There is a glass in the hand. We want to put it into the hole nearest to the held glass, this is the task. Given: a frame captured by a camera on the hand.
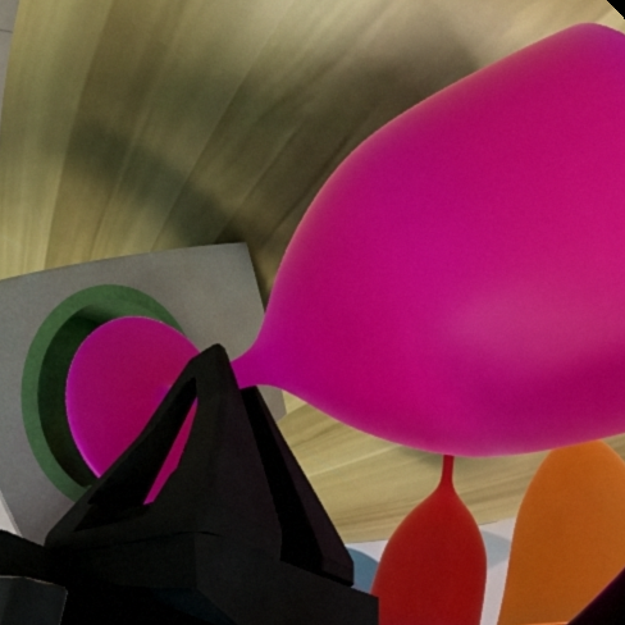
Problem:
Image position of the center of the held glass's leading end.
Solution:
[154, 408]
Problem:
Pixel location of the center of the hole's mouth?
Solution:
[127, 398]
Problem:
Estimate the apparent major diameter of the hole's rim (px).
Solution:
199
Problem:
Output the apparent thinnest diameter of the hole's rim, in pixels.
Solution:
155
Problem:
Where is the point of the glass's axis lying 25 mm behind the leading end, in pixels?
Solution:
[197, 390]
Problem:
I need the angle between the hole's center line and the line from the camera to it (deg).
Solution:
39.4
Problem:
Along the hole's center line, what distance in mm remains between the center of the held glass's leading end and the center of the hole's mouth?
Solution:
10.6 mm
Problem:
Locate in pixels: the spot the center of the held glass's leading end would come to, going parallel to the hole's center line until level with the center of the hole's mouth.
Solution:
[137, 408]
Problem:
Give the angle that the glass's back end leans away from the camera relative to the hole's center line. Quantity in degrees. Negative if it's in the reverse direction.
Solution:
-5.8
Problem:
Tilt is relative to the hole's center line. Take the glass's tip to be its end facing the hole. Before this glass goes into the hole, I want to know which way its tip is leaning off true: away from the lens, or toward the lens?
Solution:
Away from the lens
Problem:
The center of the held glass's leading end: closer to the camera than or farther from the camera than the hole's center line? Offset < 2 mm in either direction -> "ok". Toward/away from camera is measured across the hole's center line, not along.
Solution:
farther
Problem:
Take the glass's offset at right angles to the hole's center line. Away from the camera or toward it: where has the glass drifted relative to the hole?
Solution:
Away from it
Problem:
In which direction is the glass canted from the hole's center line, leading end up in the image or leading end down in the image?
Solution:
down
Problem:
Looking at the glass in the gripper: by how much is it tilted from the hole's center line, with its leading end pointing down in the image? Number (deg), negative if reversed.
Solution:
12.7
